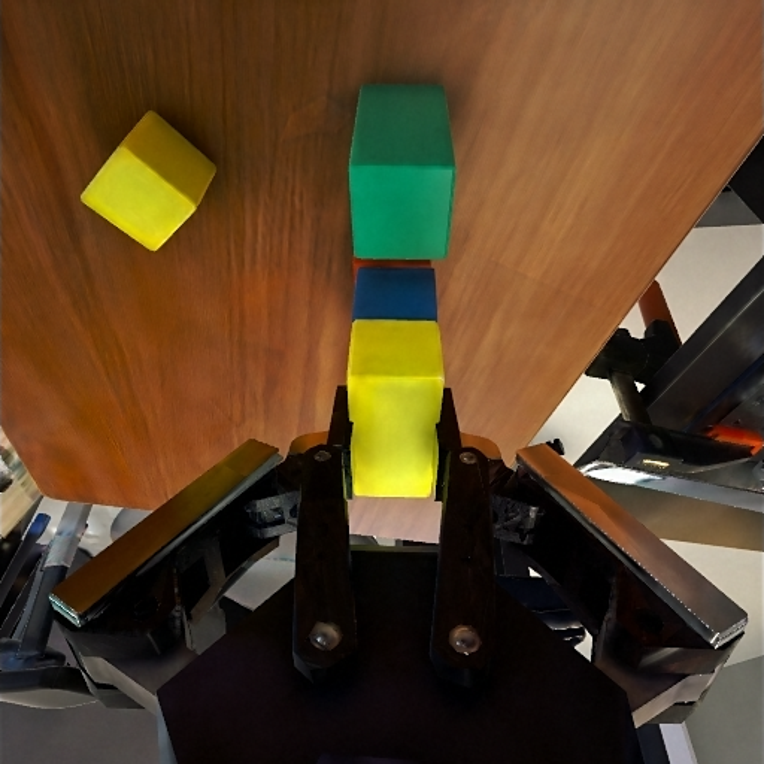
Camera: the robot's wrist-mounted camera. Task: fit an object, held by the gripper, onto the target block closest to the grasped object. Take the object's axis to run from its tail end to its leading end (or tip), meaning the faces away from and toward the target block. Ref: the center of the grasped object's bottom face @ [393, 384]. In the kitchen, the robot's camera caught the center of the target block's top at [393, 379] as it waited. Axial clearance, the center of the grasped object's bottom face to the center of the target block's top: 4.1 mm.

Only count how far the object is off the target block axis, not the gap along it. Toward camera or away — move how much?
2 mm away from the camera.
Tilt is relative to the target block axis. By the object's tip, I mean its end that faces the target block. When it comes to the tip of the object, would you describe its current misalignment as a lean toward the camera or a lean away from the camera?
Away
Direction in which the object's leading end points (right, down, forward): [0.02, -0.68, 0.73]
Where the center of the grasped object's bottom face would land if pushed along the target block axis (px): [393, 376]
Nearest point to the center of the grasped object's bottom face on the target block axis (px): [393, 387]
